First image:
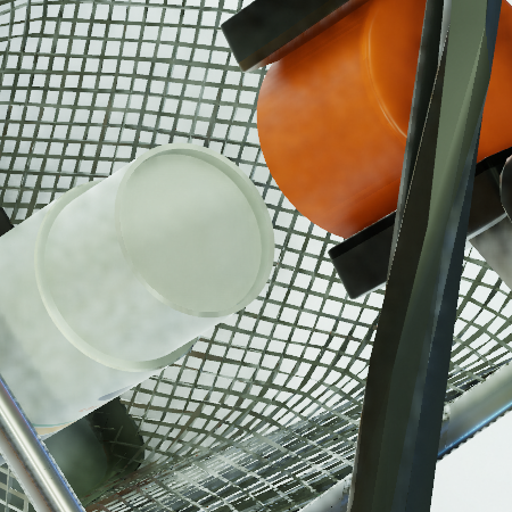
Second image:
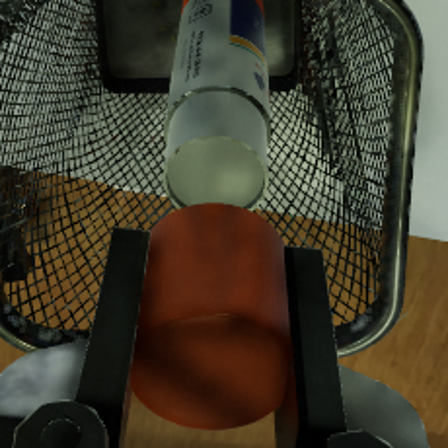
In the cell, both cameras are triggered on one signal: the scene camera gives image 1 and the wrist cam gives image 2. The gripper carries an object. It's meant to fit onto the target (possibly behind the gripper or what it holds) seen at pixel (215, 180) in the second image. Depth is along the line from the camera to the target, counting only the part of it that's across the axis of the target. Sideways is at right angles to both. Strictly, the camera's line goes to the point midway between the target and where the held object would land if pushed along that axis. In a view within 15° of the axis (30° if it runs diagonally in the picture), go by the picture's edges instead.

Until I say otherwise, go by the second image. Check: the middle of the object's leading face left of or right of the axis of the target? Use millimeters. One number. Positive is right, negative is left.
0.4

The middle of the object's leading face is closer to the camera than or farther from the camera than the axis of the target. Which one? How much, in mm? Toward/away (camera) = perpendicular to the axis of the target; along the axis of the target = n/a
Closer, 5.1 mm

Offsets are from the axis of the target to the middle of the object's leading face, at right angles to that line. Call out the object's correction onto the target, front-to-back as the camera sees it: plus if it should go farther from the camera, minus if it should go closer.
+5.1 mm

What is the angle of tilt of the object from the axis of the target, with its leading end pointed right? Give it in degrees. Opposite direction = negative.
-0.3
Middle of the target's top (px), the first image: [195, 229]
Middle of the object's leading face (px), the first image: [350, 138]
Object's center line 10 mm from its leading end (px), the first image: [392, 112]
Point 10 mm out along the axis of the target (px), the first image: [233, 205]
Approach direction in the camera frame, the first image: [-0.49, 0.32, 0.81]
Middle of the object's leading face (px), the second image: [214, 261]
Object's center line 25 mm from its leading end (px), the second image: [210, 373]
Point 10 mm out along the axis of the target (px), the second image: [214, 208]
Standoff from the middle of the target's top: 31.5 mm
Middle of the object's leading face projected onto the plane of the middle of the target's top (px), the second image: [218, 161]
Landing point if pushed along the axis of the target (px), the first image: [224, 217]
